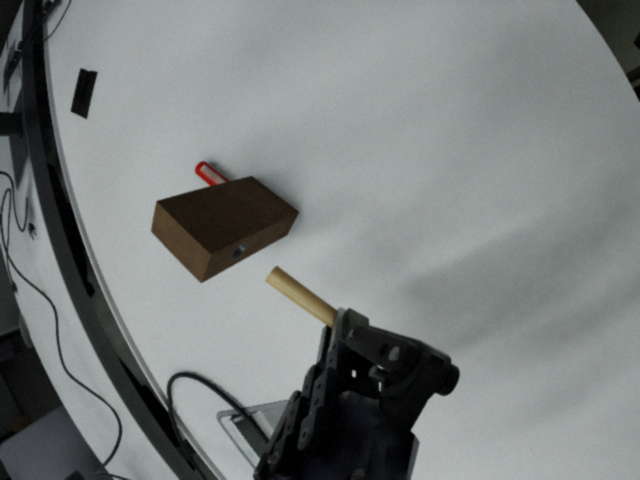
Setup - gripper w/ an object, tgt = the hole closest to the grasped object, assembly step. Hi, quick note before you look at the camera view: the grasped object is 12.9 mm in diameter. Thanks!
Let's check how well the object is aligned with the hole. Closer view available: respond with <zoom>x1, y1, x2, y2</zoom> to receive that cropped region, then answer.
<zoom>210, 190, 340, 320</zoom>
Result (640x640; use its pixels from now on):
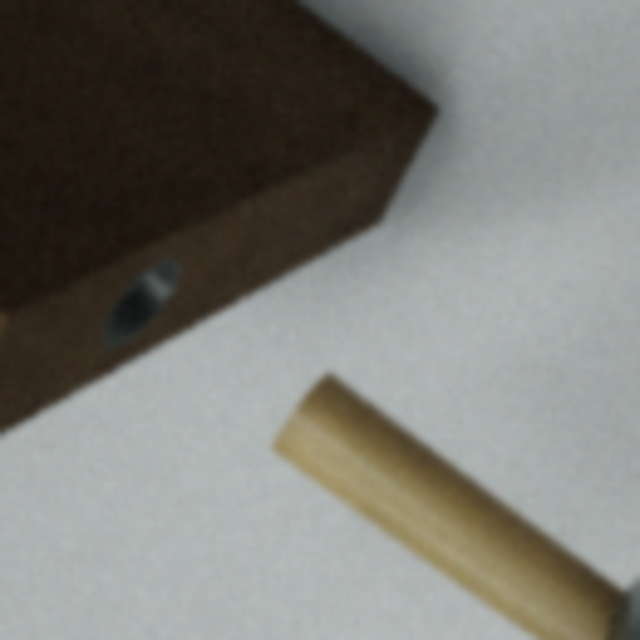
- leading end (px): (301, 411)
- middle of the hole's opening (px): (141, 303)
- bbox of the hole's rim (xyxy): [107, 264, 175, 341]
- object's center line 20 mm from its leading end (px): (424, 502)
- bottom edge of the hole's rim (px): (110, 339)
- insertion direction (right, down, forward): [-0.77, -0.60, 0.20]
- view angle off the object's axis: 82.0 degrees
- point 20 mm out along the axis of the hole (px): (244, 392)
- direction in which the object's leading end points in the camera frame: [-0.81, -0.58, 0.08]
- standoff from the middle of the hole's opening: 29.9 mm
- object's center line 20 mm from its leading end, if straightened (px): (417, 508)
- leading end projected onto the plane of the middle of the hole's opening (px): (141, 273)
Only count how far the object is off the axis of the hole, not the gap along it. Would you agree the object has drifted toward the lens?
Yes
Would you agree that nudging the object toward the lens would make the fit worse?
Yes
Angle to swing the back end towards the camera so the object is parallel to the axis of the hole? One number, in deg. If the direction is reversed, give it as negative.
6.4
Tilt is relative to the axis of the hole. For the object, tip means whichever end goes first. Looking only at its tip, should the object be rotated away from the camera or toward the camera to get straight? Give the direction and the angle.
Away from the camera, 6.4°
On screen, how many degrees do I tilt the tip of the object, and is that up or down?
3.5°, up
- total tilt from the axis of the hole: 7.3 degrees
